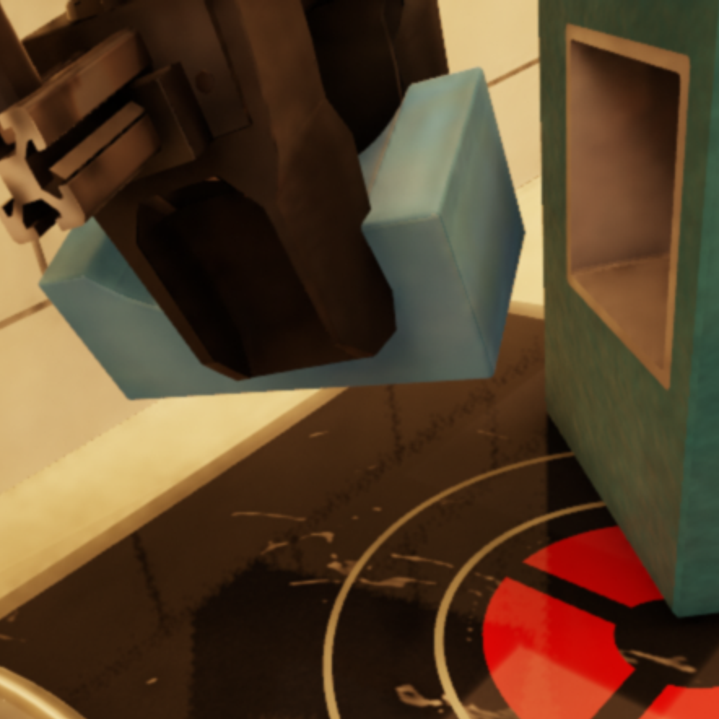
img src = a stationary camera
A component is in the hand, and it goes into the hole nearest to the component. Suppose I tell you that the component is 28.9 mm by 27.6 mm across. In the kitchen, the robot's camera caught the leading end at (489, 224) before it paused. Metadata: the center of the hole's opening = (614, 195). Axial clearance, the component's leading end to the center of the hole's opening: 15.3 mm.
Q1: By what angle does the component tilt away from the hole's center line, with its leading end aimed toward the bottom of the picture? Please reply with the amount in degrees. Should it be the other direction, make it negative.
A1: 2
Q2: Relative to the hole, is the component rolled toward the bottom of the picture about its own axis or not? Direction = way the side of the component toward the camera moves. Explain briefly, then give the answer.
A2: Across its leading end, its midline runs from (461, 132) to (511, 302)
Matched to the hole, that would run from (470, 115) to (505, 321)
So it's rolled about 19° toward the bottom of the picture
Final answer: Yes
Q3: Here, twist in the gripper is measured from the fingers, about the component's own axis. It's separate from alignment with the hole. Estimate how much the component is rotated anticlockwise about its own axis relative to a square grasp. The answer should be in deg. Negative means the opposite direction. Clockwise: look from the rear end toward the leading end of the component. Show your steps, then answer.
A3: Across its leading end, its midline runs from (461, 132) to (511, 302)
Square in the fingers, that would run from (467, 120) to (508, 315)
So it's rolled about 12° clockwise
Final answer: -12
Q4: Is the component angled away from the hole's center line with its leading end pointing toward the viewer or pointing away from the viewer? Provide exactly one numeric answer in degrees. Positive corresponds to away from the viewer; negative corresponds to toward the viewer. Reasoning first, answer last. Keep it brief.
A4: If it were straight, the component would be seen about 79° from end-on
It's seen about 105° from end-on
Its rear end leans 105 - 79 = 26° away from the viewer, so its leading end points toward the viewer
Final answer: -26
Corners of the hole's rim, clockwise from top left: (570, 38), (681, 73), (663, 372), (570, 274)
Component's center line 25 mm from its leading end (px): (313, 253)
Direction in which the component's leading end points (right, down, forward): [0.82, 0.00, -0.57]
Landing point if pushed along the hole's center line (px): (614, 198)
